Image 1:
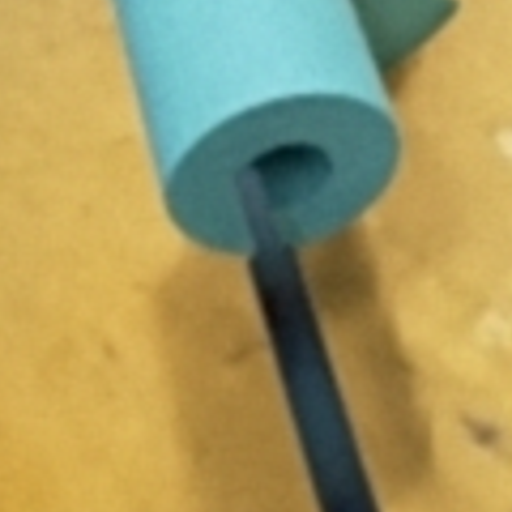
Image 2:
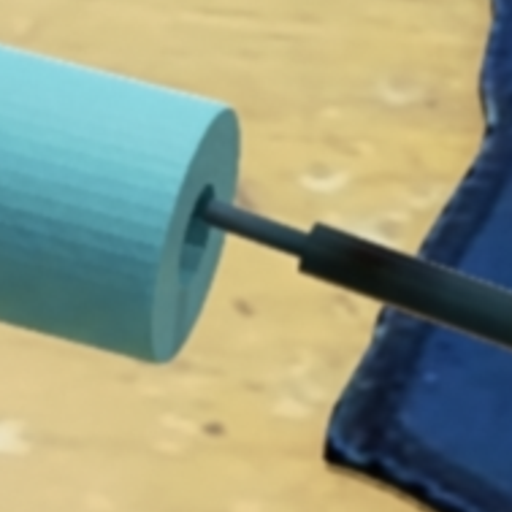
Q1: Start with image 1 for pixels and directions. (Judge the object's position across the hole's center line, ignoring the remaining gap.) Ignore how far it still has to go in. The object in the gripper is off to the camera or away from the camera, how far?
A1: To the camera, 4.1 mm.
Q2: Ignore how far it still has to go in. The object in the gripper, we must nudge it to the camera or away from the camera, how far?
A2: Away from the camera, 4.1 mm.
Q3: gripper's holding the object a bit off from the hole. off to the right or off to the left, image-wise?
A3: to the left
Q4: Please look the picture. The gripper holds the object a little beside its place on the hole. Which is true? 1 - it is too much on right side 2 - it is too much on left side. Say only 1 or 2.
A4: 2
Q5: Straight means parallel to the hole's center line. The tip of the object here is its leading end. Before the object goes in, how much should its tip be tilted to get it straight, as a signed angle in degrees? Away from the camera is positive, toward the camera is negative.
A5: +5°
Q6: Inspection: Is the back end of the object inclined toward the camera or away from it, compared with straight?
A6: The back end is inclined 5° away from the camera.
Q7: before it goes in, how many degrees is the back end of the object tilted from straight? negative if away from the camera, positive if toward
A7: -5°
